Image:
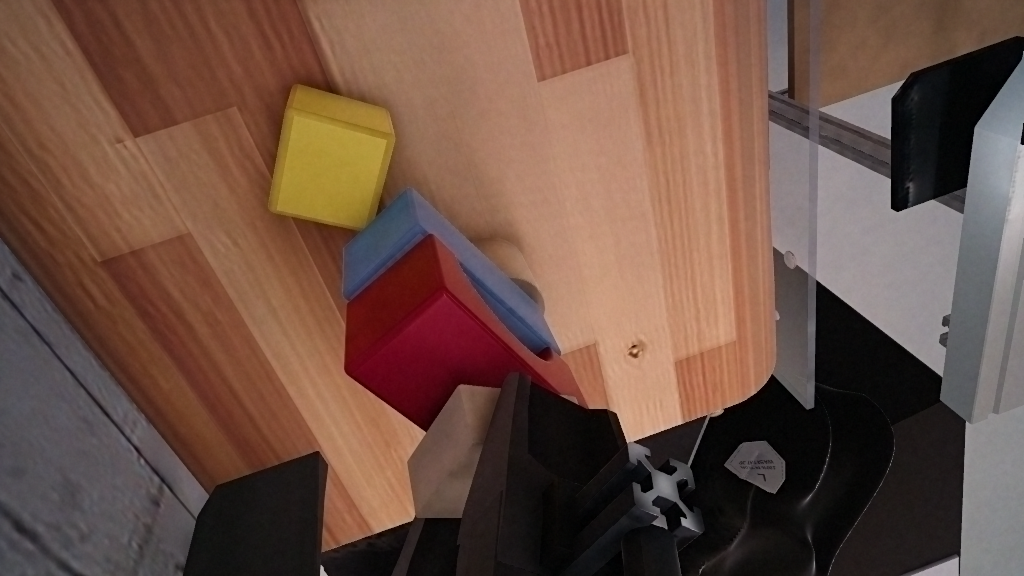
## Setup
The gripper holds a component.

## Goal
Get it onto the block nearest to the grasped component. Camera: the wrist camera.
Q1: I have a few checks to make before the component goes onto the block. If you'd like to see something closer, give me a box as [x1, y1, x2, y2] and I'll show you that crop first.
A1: [220, 136, 660, 576]
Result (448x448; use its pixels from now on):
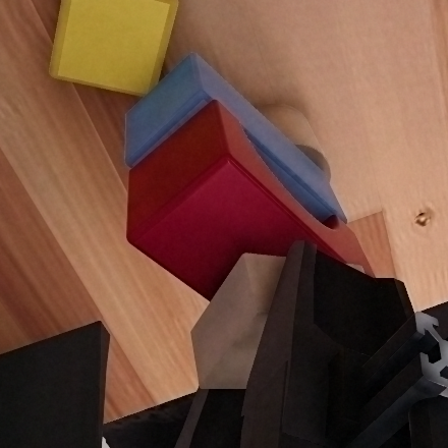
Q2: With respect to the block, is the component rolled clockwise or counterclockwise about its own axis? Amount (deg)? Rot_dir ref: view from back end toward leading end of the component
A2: counterclockwise, 27 degrees
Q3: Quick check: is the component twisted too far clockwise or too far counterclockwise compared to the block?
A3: counterclockwise
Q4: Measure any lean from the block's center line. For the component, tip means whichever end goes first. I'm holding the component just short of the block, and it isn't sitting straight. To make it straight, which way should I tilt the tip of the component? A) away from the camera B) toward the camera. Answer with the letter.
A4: A
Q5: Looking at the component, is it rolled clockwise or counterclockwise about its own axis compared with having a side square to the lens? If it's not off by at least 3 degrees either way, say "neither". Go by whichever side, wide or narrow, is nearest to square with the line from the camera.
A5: clockwise
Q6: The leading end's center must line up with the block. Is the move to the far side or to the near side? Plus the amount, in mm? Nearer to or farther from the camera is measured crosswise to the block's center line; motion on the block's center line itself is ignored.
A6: near side, 2 mm
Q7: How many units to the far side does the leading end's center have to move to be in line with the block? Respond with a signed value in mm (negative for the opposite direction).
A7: -2
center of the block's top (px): (268, 275)
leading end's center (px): (275, 297)
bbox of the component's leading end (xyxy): [188, 251, 363, 335]
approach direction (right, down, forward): [-0.22, -0.49, 0.84]
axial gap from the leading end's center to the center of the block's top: 6 mm
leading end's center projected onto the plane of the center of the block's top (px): (270, 280)
